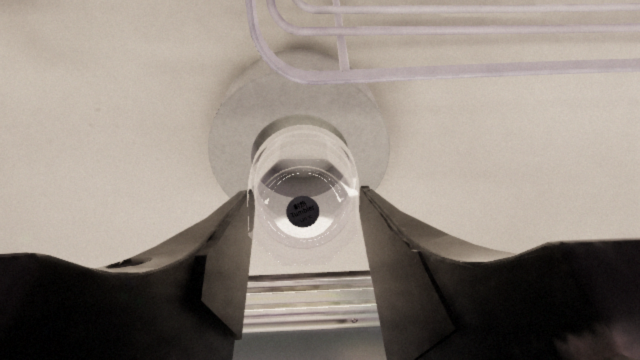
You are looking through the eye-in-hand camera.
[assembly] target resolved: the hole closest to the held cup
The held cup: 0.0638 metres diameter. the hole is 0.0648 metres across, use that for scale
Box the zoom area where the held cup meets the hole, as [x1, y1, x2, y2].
[100, 30, 430, 360]
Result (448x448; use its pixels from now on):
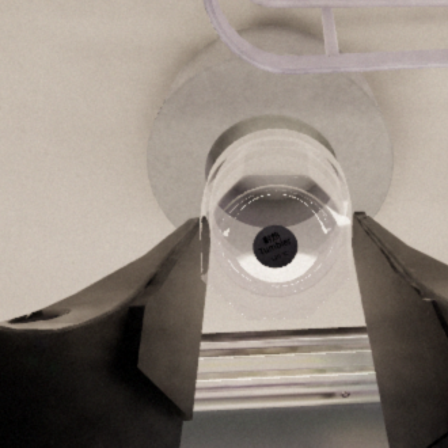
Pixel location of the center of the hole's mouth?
(272, 176)
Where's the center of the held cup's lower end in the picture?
(277, 201)
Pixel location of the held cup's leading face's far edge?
(277, 269)
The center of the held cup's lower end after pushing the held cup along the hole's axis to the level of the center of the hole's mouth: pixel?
(276, 173)
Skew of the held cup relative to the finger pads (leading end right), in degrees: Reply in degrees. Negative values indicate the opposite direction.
0
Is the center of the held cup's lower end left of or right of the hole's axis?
right
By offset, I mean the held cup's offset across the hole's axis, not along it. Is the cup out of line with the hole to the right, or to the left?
right
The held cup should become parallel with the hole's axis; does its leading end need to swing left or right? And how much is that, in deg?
1° left
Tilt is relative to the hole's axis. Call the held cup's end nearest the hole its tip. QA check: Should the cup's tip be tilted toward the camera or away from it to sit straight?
The tip should be tilted 23° toward the camera.
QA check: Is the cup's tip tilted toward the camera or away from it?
The tip is tilted 23° away from the camera.
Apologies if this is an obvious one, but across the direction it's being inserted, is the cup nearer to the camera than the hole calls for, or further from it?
nearer
